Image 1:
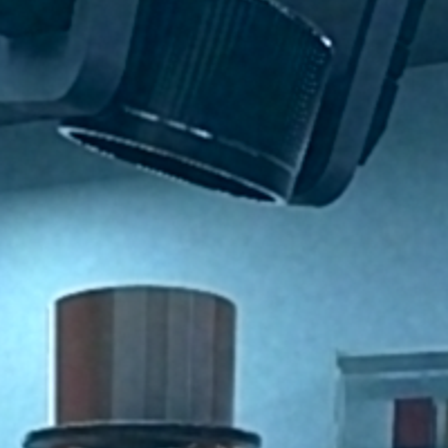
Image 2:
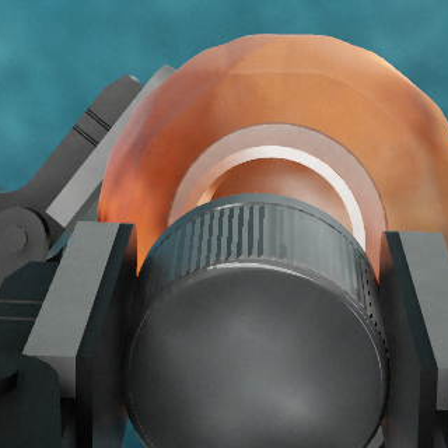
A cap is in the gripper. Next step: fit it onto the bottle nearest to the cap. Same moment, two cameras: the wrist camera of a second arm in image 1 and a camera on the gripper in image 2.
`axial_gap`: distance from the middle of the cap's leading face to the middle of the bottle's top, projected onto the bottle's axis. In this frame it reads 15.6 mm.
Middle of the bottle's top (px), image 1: [142, 311]
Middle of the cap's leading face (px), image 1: [173, 168]
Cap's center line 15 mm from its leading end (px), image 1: [211, 30]
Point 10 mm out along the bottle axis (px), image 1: [143, 231]
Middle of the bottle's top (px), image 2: [271, 241]
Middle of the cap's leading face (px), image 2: [257, 307]
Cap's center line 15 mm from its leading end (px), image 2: [255, 374]
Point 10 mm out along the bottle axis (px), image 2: [267, 245]
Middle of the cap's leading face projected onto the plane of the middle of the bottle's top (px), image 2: [263, 294]
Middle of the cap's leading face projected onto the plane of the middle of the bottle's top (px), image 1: [171, 299]

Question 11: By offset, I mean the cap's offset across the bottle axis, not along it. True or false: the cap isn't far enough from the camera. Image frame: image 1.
True

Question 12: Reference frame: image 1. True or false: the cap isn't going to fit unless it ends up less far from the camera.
False

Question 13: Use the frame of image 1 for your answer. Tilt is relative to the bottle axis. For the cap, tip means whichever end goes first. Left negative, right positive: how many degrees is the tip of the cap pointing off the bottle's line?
-16°

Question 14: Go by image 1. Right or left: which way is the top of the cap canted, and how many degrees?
Right, 16 degrees

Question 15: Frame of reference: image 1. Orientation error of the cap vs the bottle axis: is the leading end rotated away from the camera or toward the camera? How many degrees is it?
Away, 16°

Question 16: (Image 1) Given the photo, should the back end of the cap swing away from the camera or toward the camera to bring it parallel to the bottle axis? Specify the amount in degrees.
Away, 16°
